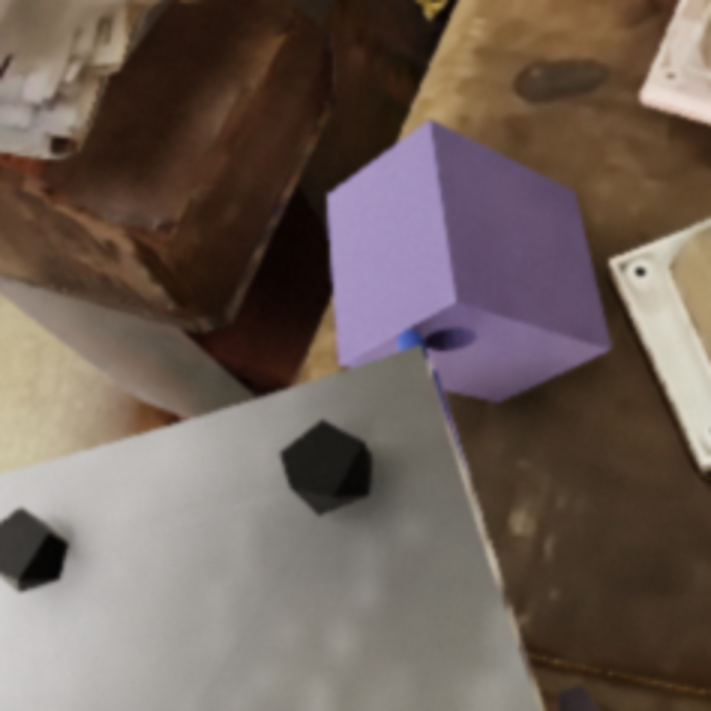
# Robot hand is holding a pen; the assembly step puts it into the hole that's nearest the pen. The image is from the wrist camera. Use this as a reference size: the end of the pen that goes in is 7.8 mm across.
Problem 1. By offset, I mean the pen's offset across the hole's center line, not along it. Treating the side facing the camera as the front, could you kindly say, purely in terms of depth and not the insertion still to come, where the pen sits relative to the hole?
In front of it
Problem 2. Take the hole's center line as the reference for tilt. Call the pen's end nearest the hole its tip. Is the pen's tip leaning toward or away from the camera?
It's leaning away from the camera.
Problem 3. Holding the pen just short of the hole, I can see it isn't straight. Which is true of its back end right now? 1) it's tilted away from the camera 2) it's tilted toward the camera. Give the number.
2
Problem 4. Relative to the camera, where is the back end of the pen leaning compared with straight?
Toward the camera
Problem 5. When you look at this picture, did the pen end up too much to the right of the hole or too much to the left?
left
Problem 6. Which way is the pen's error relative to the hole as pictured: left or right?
Left
